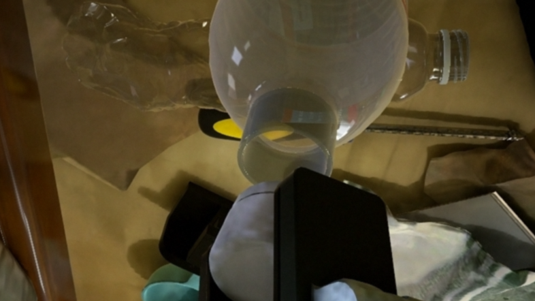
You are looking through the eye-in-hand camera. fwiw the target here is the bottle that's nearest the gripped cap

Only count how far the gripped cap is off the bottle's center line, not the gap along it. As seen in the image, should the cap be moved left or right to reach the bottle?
Left

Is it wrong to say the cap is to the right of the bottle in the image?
No

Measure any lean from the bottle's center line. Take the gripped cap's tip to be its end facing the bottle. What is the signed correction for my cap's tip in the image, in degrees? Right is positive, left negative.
-9°

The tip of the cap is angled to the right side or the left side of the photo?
It is angled to the right side.

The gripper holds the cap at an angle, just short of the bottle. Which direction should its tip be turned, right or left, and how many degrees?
Left, 9 degrees

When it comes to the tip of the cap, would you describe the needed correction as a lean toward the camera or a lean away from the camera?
Toward

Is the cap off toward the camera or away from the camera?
toward the camera

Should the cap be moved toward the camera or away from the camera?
away from the camera

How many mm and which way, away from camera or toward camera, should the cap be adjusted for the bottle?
16 mm away from the camera.
